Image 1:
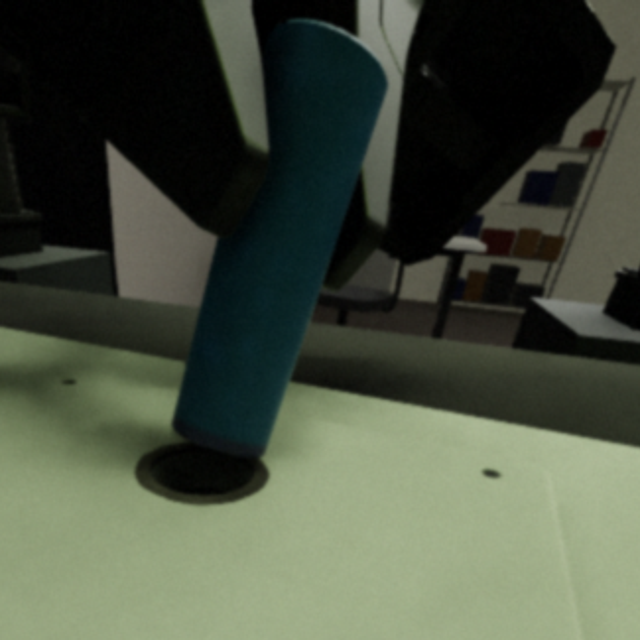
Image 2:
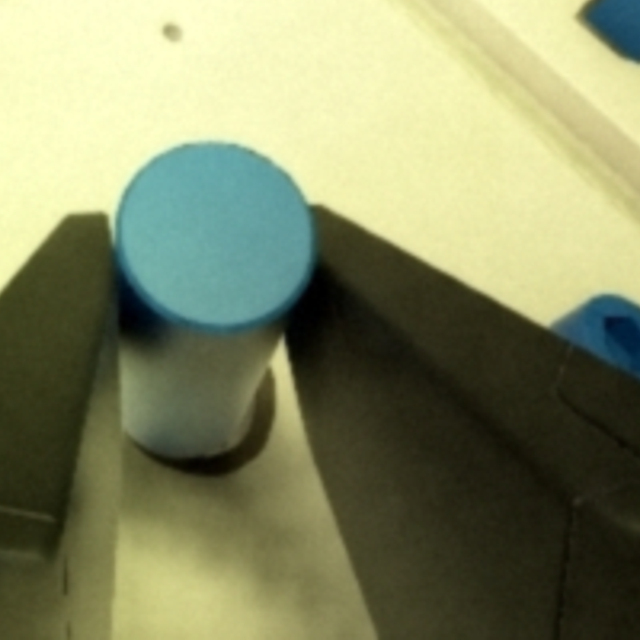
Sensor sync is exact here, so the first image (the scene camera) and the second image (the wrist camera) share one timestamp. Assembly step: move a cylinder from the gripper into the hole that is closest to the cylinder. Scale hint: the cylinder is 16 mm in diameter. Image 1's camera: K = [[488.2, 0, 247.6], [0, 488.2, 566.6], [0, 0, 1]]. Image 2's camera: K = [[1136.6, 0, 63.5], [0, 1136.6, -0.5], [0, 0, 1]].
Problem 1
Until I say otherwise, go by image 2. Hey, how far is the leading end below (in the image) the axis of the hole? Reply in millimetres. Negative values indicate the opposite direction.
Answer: +2.0
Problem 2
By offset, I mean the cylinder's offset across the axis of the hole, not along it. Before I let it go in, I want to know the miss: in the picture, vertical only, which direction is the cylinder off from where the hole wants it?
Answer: Down
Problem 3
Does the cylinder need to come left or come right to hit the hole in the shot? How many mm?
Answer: Right, 3.4 mm
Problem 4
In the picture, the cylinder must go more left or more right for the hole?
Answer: More right
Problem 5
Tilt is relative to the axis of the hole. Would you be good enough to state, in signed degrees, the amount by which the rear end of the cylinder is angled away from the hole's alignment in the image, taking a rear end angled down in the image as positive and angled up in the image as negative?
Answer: +6°
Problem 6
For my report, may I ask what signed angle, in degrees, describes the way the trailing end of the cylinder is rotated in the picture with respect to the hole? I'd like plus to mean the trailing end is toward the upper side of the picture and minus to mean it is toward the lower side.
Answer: -6°
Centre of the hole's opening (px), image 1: (202, 469)
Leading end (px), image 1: (218, 441)
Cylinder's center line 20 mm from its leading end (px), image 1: (256, 311)
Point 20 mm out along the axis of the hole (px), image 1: (203, 338)
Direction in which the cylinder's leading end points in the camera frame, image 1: [-0.31, 0.87, 0.40]
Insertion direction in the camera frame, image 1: [-0.06, 0.79, 0.61]
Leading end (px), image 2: (178, 385)
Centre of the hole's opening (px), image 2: (192, 381)
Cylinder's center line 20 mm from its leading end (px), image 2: (190, 336)
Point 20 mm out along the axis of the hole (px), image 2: (263, 317)
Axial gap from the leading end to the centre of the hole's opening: 3.6 mm
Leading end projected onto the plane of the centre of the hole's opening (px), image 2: (167, 396)
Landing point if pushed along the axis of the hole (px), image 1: (217, 461)
